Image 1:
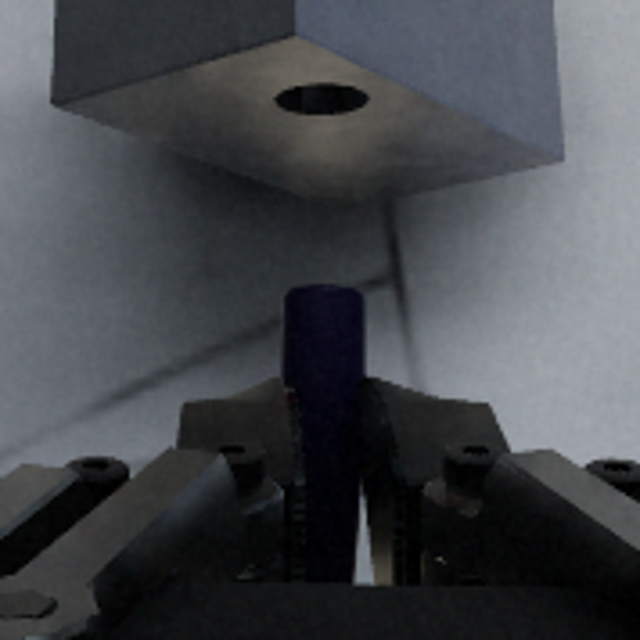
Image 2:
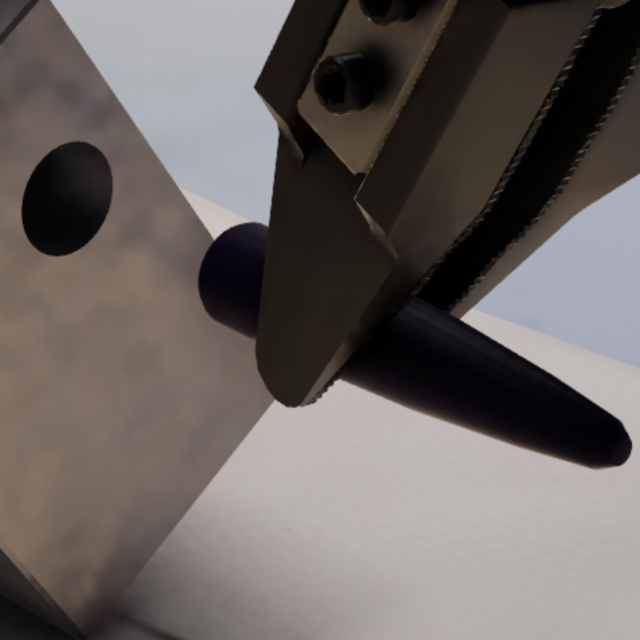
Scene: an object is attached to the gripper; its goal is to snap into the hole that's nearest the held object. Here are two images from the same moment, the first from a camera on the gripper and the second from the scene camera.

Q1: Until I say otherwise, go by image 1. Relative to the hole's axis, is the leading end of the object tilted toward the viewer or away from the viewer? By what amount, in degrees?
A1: 1° toward
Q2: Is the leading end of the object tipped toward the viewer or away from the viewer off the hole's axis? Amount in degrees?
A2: 1° toward
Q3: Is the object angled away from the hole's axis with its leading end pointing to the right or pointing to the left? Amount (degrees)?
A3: 2° right
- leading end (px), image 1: (324, 293)
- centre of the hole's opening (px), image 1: (321, 99)
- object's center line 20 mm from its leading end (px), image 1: (322, 447)
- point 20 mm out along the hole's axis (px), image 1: (324, 240)
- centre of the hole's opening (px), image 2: (67, 199)
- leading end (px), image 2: (235, 270)
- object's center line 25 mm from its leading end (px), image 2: (407, 351)
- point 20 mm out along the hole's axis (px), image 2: (189, 249)
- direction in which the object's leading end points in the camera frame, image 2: [-0.63, -0.28, 0.73]
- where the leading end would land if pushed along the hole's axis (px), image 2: (66, 200)
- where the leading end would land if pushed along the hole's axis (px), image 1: (320, 100)
